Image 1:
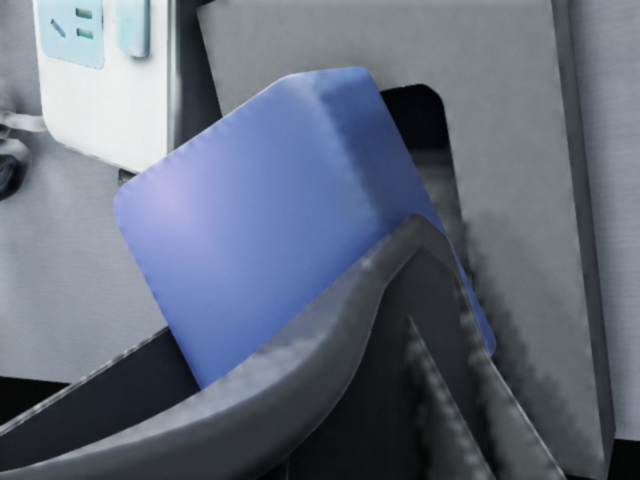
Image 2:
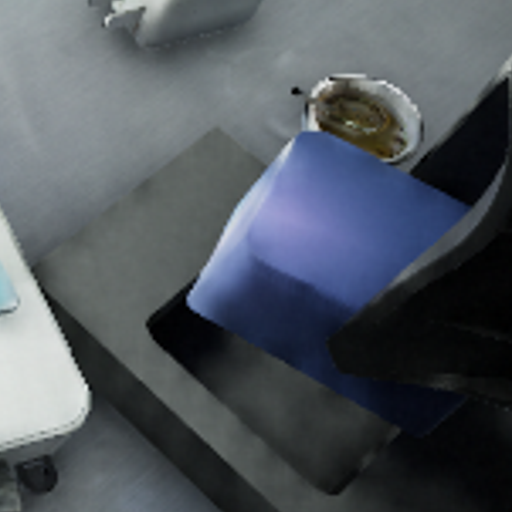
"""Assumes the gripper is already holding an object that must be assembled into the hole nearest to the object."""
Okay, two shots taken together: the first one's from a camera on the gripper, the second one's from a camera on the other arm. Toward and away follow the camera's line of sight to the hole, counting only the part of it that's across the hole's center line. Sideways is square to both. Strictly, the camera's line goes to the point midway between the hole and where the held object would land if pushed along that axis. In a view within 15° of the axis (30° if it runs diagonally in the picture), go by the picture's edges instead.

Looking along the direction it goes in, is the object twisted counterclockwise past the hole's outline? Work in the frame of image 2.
Yes.

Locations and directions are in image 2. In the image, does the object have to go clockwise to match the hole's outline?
Yes.

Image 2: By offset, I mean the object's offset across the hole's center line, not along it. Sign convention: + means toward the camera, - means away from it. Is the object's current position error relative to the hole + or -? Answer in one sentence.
The error is -.

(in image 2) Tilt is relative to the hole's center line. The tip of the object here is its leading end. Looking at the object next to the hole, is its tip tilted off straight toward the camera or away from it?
Its tip is tilted off toward the camera.

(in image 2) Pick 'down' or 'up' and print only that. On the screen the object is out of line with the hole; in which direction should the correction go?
down
